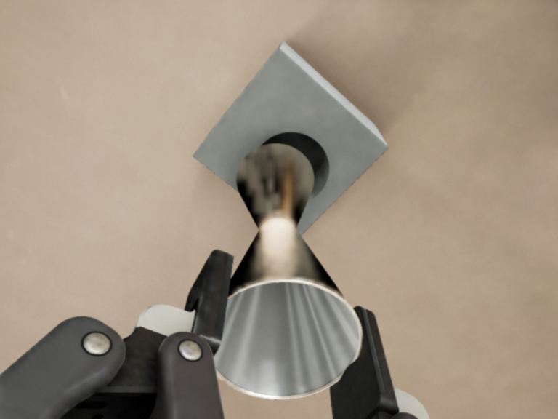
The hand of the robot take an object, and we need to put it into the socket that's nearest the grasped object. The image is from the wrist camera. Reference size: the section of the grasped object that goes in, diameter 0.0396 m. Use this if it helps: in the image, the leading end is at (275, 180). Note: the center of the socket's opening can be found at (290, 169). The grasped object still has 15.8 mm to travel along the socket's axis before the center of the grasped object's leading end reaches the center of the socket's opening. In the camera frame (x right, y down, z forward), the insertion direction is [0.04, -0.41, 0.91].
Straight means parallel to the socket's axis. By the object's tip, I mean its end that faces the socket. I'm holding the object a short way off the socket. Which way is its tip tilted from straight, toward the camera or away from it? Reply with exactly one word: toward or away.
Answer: toward

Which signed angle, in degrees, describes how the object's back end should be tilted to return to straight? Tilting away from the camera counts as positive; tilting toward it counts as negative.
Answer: -4°

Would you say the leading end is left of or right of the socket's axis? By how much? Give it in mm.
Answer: Left, 7.6 mm

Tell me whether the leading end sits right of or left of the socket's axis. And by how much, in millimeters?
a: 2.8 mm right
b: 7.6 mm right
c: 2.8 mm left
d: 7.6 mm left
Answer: d

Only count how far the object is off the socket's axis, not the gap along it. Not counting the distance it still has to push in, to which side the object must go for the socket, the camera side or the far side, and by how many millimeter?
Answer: To the camera side, 0.9 mm.

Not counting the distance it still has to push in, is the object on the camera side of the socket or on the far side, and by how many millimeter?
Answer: On the far side, 0.9 mm.
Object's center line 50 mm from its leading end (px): (277, 230)
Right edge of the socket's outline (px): (328, 173)
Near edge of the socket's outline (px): (294, 132)
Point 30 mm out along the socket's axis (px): (289, 190)
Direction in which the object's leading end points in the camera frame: [-0.03, -0.47, 0.88]
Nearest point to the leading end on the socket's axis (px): (290, 179)
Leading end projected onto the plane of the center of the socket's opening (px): (276, 169)
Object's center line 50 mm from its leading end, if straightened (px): (269, 222)
